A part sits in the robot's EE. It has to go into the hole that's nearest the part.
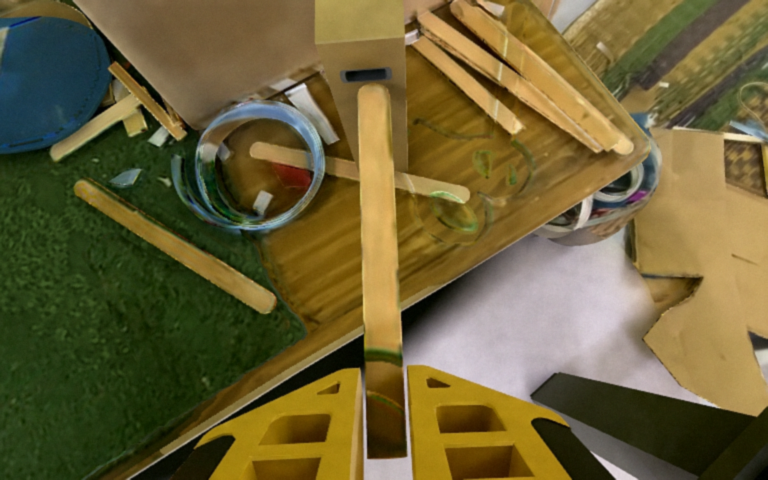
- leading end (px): (373, 84)
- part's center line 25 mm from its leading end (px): (376, 160)
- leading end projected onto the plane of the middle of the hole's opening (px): (373, 73)
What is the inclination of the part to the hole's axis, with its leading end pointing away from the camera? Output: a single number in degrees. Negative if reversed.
0
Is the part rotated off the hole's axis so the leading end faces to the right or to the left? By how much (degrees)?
0 degrees
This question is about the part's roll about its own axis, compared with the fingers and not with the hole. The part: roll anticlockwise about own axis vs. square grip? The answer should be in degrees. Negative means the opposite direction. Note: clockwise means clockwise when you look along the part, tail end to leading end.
-3
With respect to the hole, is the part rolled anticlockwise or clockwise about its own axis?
clockwise
